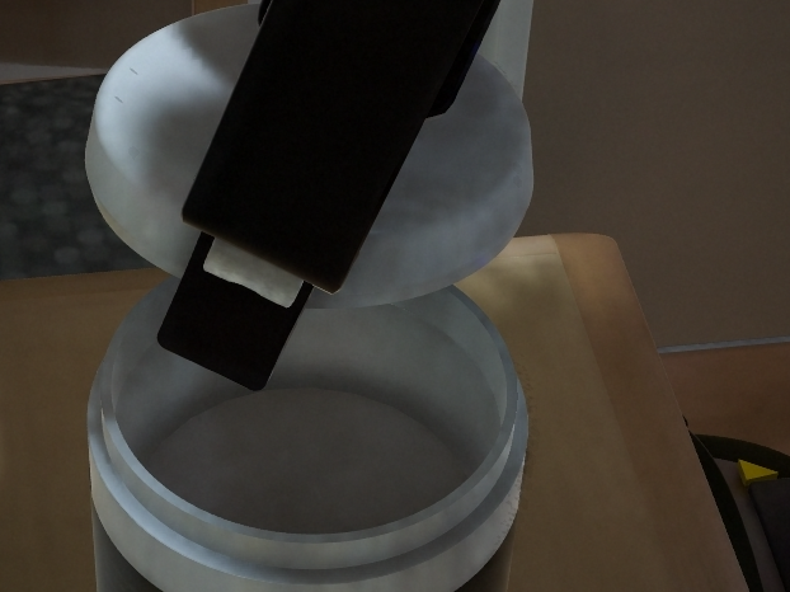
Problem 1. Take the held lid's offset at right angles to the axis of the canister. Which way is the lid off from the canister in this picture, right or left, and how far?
Left, 1 mm
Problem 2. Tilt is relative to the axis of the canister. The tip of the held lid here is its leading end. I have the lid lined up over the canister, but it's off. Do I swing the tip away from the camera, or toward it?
Away from the camera.
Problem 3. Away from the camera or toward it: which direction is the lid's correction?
Toward the camera.
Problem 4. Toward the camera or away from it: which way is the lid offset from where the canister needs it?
Away
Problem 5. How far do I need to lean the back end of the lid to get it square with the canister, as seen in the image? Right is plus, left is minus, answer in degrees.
-2°
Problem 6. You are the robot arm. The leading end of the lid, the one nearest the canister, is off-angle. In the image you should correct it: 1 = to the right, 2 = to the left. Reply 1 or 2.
1
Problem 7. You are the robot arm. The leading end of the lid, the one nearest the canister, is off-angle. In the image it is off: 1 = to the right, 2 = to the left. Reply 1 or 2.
2
